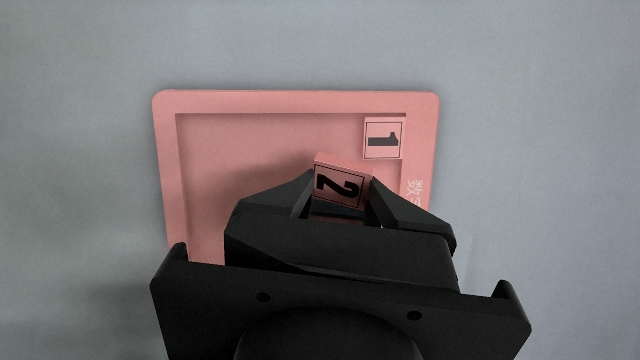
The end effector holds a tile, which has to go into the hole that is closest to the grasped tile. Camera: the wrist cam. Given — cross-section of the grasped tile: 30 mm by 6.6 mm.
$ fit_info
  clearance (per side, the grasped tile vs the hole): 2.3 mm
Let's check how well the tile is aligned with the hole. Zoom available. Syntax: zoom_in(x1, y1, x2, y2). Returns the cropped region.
zoom_in(290, 130, 400, 240)
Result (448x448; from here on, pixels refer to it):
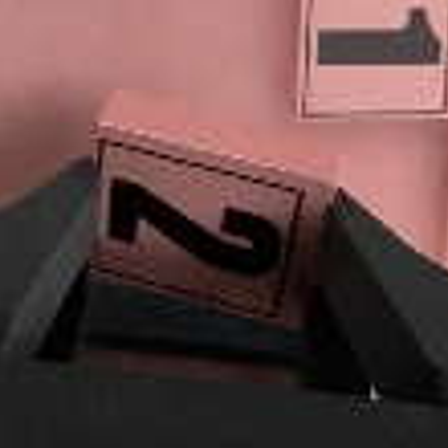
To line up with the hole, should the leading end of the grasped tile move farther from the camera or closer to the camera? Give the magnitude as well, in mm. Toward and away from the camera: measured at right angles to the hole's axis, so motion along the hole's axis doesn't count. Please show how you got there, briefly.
Leading end at (197, 283), hole at (187, 324)
Gap along the axis ≈ 6.8 mm
Pushed straight in, it lands at (192, 313)
Its miss has a component of 12.3 px farther from the camera
Scale that way ≈ 5.77 px/mm
Offset = 12.3 / 5.77 = 2.1 mm
Answer: 2.1 mm closer
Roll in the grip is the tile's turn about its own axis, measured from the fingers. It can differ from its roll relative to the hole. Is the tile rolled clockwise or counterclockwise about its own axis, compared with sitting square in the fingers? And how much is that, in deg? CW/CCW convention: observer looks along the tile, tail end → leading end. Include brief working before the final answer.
Across its leading end, its midline runs from (93, 255) to (304, 313)
Square in the fingers, that would run from (88, 271) to (307, 296)
So it's rolled about 11° clockwise
Answer: 11° clockwise
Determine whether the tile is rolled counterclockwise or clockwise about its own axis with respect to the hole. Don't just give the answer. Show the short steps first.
Across its leading end, its midline runs from (93, 255) to (304, 313)
Matched to the hole, that would run from (88, 271) to (307, 295)
So it's rolled about 11° clockwise
Answer: clockwise
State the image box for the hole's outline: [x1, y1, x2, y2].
[59, 278, 312, 373]
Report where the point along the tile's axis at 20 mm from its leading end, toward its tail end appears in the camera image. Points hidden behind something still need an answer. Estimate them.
(212, 187)
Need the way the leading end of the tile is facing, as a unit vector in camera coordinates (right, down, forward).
[-0.06, 0.65, 0.76]
